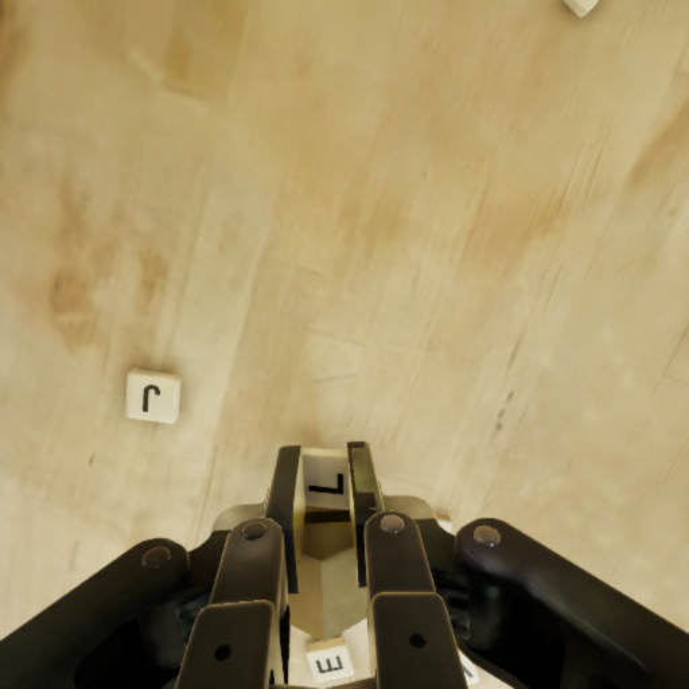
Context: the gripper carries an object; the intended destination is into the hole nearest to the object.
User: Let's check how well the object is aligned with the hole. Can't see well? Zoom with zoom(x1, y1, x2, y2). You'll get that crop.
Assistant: zoom(260, 400, 400, 540)
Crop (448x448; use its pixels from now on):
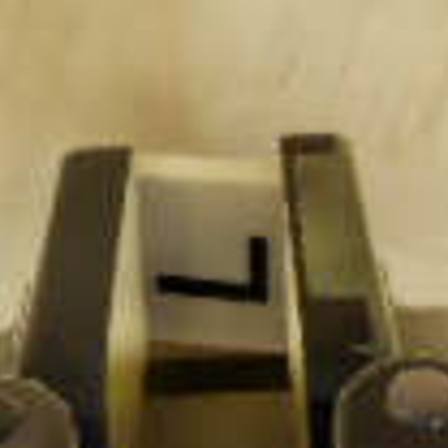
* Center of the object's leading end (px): (224, 337)
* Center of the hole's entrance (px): (201, 375)
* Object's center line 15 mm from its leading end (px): (217, 204)
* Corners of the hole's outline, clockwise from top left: (101, 361), (303, 352), (305, 390), (95, 399)
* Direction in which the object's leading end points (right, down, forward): [0.04, 0.97, 0.25]
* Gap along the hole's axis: 1.5 mm
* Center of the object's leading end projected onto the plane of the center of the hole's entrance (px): (224, 350)
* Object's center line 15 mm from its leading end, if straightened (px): (217, 204)

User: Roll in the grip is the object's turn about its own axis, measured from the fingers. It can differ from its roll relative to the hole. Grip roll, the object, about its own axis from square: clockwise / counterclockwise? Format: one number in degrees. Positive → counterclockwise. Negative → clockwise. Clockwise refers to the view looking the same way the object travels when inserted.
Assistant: -14

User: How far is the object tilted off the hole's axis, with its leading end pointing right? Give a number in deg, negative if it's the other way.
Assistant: 0

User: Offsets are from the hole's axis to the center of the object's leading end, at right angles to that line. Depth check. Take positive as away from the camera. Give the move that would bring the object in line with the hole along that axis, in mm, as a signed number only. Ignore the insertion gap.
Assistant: -3.7

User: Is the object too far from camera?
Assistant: Yes

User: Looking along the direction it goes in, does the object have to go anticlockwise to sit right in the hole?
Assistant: Yes

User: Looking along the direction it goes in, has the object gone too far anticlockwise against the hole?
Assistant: No
